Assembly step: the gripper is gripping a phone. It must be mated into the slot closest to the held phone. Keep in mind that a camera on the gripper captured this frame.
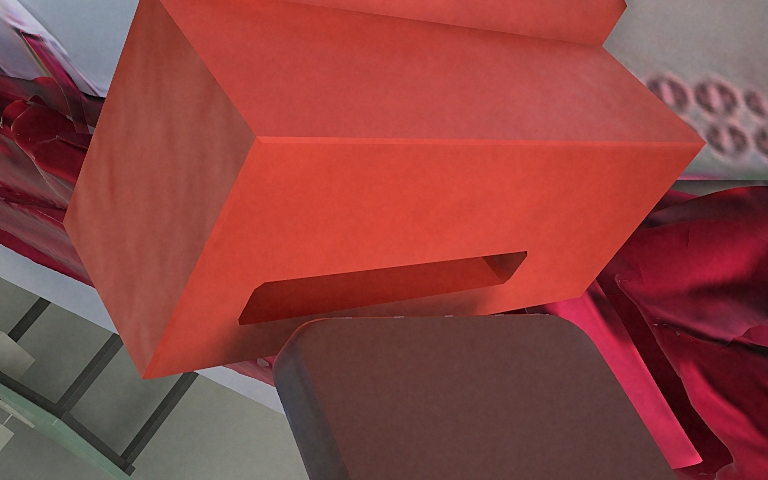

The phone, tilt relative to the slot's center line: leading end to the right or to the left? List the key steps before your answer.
Leading end at x=434, y=325
30 mm back along its center line: x=500, y=453
If it were straight, that would be at x=522, y=443
The difference has a component of 23.4 px to the left
At about 5.35 px/mm, that's 23.4 / 5.35 = 4.4 mm
Its tail end leans asin(4.4 / 30) = 8° that way, so its leading end points to the right
Final answer: Right

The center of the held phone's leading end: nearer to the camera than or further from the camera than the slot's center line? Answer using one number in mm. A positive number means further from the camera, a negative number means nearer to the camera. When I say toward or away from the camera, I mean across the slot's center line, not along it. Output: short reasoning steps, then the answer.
Leading end at x=434, y=325, slot at x=401, y=283
Gap along the axis ≈ 13.5 mm
Pushed straight in, it lands at x=399, y=277
Its miss has a component of 6.1 px nearer to the camera
Scale that way ≈ 2.11 px/mm
Offset = 6.1 / 2.11 = 2.9 mm
Final answer: -2.9

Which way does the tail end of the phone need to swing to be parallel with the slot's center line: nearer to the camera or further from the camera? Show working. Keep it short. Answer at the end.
If it were straight, the phone would be seen about 67° from end-on
It's seen about 63° from end-on
Its tail end leans 67 - 63 = 4° nearer to the camera, so its leading end points further from the camera
Final answer: Further

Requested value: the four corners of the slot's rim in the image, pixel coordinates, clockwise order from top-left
x=257, y=283, x=531, y=250, x=506, y=284, x=234, y=327

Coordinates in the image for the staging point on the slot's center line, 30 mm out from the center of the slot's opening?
x=482, y=392

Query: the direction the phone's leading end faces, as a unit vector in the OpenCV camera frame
[-0.38, -0.74, 0.55]

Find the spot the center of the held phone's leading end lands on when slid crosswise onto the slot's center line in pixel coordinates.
x=436, y=330
